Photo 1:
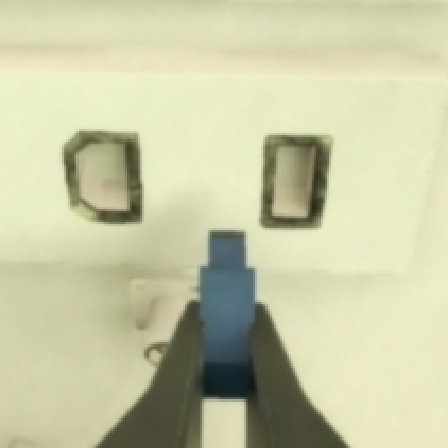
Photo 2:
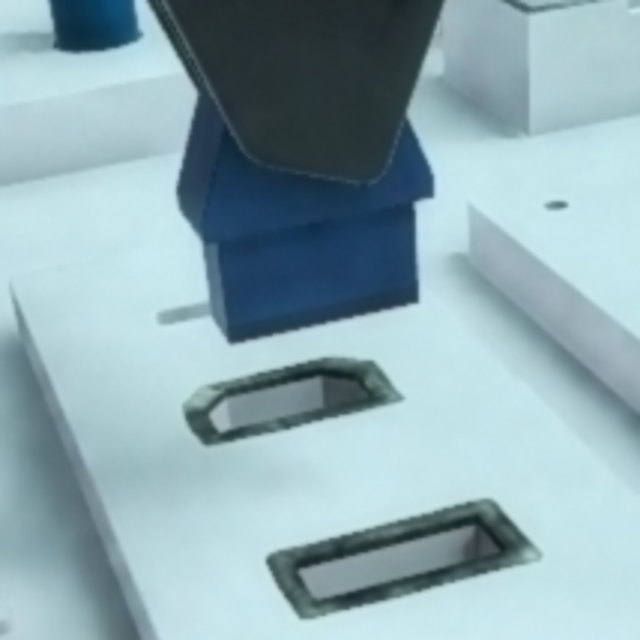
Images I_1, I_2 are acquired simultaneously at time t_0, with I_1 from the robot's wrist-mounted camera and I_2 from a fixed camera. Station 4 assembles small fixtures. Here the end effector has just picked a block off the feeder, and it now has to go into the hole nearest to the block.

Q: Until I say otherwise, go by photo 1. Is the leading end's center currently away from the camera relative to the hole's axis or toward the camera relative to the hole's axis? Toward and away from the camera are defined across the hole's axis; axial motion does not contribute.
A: away
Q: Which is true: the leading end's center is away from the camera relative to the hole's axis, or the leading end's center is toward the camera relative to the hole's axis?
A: away
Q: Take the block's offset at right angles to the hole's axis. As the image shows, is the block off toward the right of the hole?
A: No
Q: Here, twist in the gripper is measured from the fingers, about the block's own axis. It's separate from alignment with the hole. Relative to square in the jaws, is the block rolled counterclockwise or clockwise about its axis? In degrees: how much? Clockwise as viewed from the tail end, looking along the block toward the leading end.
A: 0 degrees
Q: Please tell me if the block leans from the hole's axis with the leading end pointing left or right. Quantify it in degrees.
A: 1 degree left
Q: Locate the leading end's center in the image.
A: [226, 266]
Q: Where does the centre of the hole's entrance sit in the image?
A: [293, 184]
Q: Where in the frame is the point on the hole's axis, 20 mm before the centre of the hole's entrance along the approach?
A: [296, 258]
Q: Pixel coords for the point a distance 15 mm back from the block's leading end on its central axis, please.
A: [225, 330]
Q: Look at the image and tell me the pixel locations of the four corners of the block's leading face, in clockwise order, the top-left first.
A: [209, 230], [245, 231], [242, 300], [207, 300]
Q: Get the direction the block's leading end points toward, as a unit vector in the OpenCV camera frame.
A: [0.05, -0.71, 0.70]
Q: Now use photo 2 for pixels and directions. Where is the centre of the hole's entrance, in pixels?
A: [399, 555]
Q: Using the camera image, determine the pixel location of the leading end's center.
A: [315, 310]
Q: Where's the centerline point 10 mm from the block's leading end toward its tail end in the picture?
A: [305, 203]
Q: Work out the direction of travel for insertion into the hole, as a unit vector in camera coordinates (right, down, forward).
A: [0.09, 0.78, 0.62]
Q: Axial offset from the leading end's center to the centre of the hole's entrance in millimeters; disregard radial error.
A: 20.3 mm
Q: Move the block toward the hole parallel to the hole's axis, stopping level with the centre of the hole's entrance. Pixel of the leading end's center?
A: [334, 501]
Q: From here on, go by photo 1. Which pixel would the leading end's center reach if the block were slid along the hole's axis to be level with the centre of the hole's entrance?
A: [228, 191]
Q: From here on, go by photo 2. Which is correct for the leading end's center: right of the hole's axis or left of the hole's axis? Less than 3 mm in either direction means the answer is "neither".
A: left
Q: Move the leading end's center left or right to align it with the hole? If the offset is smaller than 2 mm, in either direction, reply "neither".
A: right
